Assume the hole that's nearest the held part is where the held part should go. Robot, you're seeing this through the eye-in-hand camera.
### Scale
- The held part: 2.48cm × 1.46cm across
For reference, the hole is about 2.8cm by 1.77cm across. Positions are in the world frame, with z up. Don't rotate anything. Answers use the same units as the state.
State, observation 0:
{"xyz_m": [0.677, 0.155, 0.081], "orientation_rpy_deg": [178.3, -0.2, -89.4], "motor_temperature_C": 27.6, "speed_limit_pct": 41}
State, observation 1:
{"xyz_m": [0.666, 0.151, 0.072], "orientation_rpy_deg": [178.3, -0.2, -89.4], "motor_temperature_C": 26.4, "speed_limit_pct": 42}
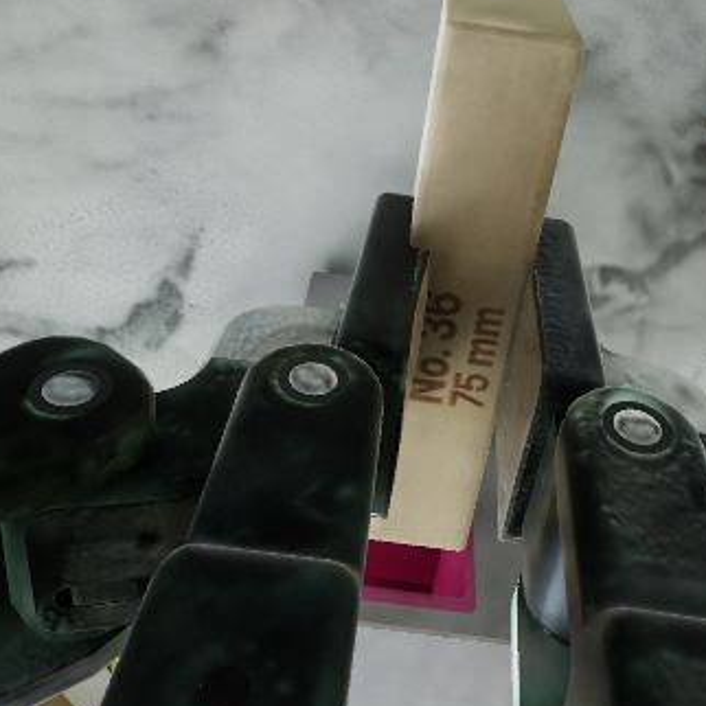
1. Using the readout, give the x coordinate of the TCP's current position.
0.666

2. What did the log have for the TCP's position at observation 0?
[0.677, 0.155, 0.081]
